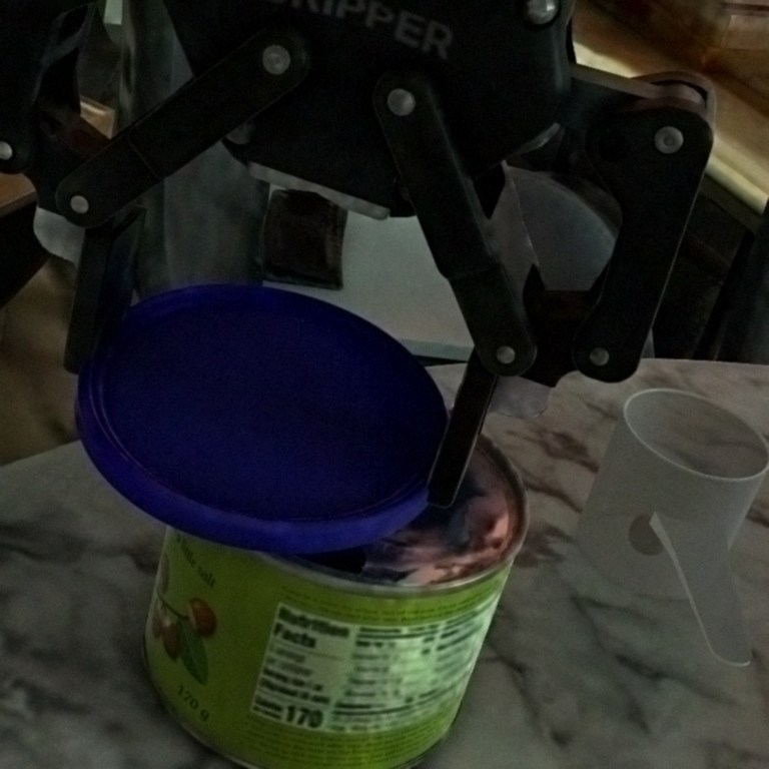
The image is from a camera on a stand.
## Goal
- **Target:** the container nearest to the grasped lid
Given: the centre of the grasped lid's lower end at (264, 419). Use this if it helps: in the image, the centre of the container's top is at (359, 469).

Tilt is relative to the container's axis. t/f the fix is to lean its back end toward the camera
false

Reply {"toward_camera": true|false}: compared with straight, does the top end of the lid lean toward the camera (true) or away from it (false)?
{"toward_camera": true}

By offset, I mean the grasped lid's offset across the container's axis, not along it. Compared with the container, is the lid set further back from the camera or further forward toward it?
Further forward

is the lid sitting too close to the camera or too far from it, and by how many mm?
too close to the camera, 2.7 mm

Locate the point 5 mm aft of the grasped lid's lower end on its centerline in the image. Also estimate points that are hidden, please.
(268, 403)

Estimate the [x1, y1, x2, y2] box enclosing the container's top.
[183, 369, 530, 588]

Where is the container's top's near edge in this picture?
(335, 581)

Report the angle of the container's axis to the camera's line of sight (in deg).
55°

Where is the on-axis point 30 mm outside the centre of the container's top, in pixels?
(389, 364)

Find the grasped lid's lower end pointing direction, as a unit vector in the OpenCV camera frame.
[-0.23, 0.76, 0.60]

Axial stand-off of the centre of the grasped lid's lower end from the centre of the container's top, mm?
8.5 mm

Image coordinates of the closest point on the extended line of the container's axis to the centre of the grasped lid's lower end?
(367, 440)

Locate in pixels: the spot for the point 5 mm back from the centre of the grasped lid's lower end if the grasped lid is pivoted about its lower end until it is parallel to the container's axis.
(268, 402)
